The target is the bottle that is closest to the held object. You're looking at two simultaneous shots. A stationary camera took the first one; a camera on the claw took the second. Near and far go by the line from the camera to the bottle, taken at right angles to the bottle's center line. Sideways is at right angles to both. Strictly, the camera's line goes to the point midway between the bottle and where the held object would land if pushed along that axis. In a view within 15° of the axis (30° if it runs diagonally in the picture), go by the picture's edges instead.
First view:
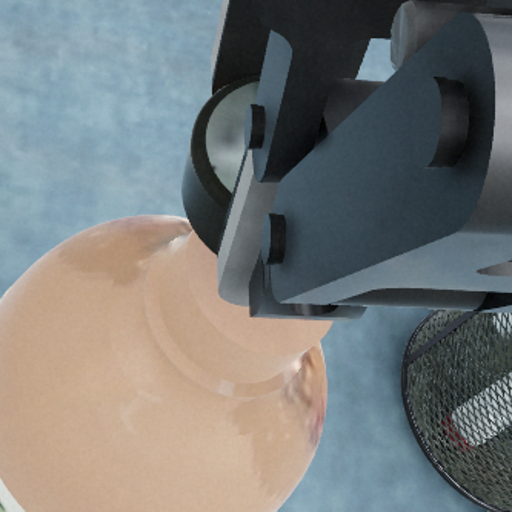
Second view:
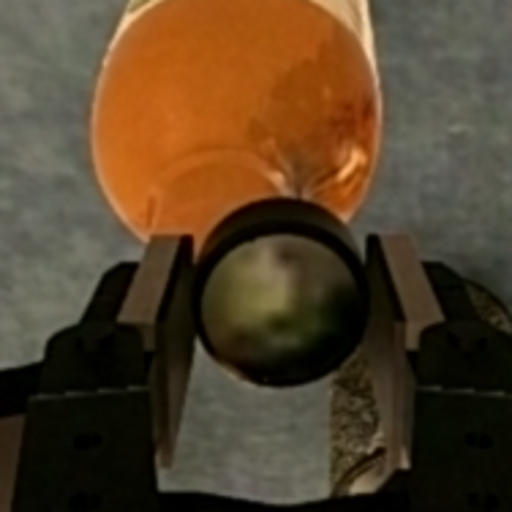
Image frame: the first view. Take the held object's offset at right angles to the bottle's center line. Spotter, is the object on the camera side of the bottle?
No
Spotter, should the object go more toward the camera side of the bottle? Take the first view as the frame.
Yes
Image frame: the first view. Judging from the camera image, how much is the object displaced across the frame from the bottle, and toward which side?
6.9 mm toward the left
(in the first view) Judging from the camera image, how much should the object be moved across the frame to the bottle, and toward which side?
6.9 mm toward the right
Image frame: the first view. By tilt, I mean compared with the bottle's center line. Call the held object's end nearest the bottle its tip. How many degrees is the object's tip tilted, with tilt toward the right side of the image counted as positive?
13°
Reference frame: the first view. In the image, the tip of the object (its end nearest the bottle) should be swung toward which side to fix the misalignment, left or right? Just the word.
left
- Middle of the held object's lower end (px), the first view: (274, 199)
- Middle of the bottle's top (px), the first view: (263, 276)
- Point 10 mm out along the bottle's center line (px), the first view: (292, 247)
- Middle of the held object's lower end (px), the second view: (280, 275)
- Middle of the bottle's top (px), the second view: (218, 257)
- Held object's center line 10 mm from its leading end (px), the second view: (279, 297)
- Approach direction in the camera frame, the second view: [0.04, -0.51, 0.86]
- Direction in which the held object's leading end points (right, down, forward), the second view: [0.03, -0.24, 0.97]
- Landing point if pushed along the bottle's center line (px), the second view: (280, 259)
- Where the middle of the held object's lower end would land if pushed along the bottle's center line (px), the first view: (262, 213)
